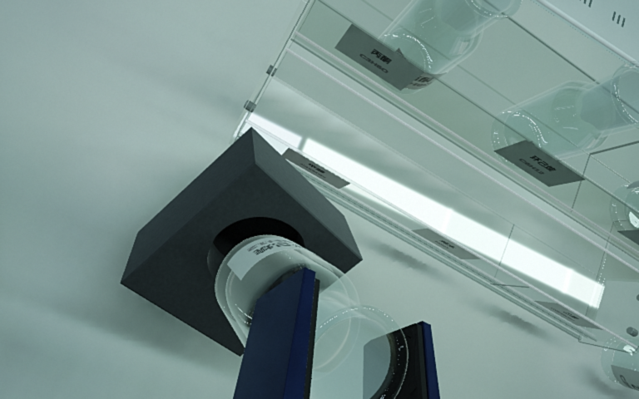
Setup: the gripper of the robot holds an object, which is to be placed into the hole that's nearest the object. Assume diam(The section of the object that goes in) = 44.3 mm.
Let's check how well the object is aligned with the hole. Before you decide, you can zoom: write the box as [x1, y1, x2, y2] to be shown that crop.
[180, 129, 450, 399]
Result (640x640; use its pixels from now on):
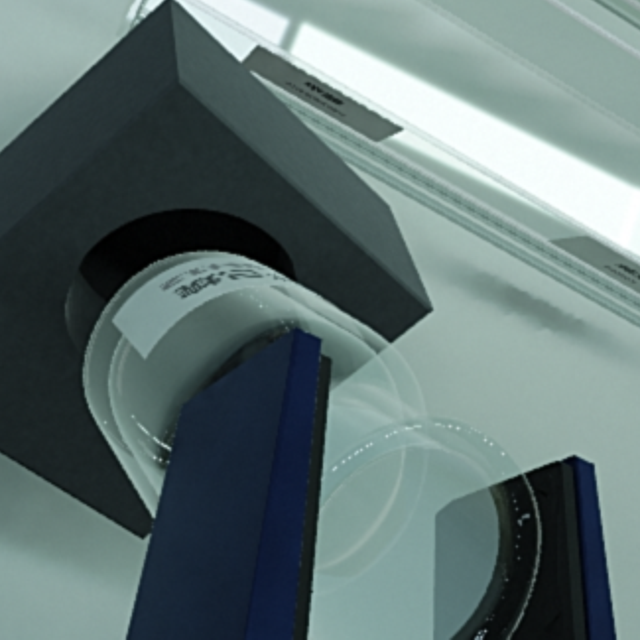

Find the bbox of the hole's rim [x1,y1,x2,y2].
[65, 208, 298, 400]

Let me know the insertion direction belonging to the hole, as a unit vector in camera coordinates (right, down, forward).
[-0.17, -0.48, 0.86]

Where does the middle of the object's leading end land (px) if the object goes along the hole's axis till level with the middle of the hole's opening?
(192, 321)

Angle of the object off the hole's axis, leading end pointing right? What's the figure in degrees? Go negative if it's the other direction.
-15

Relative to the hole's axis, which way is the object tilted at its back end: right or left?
right

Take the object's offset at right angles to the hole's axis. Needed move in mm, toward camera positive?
3.1 mm

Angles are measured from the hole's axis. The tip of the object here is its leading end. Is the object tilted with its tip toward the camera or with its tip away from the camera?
It's tilted 21° with its tip away from the camera.

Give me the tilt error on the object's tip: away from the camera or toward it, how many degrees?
Away from the camera, 21°

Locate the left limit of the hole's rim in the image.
(65, 322)

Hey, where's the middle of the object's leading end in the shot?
(196, 358)

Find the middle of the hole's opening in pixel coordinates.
(185, 309)

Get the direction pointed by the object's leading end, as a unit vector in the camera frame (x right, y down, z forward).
[-0.40, -0.11, 0.91]

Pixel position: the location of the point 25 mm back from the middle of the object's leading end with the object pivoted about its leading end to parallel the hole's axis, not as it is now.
(204, 450)

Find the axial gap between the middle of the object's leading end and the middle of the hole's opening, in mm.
12.1
